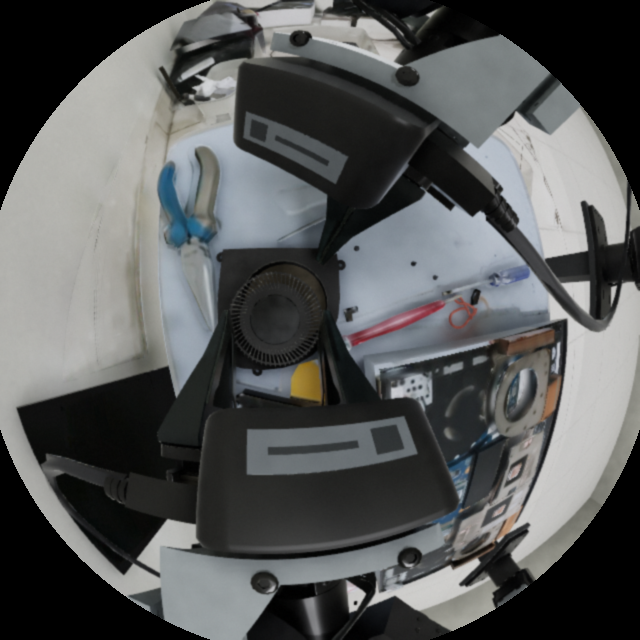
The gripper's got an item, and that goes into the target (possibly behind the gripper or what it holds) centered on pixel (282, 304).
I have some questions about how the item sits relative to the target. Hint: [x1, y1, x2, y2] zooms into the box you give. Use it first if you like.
[190, 220, 370, 400]
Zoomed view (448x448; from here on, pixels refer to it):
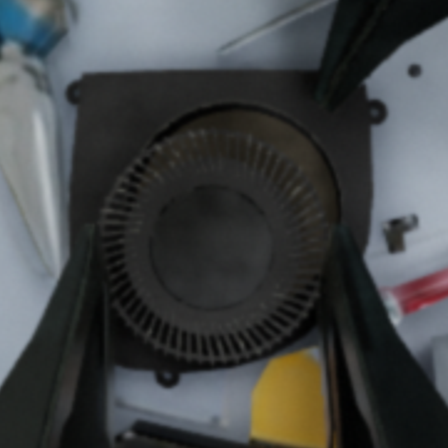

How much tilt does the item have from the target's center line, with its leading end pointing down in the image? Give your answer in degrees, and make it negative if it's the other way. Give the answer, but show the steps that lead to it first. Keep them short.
Leading end at (212, 246)
10 mm back along its center line: (210, 250)
If it were straight, that would be at (206, 248)
The difference has a component of 1.7 px down in the image
At about 4.24 px/mm, that's 1.7 / 4.24 = 0.4 mm
Its tail end leans asin(0.4 / 10) = 2° that way, so its leading end points up in the image
Final answer: -2

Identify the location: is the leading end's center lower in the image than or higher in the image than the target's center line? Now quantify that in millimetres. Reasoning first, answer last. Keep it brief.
Leading end at (212, 246), target at (231, 211)
Gap along the axis ≈ 12.8 mm
Pushed straight in, it lands at (219, 244)
Its miss has a component of 33.4 px down in the image
Scale that way ≈ 3.65 px/mm
Offset = 33.4 / 3.65 = 9.2 mm
Final answer: lower, 9.2 mm

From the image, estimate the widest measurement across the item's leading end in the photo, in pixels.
231 px

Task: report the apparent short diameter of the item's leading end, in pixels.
228 px

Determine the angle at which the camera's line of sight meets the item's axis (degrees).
5°

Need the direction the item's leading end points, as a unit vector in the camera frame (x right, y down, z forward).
[-0.15, -0.09, 0.98]
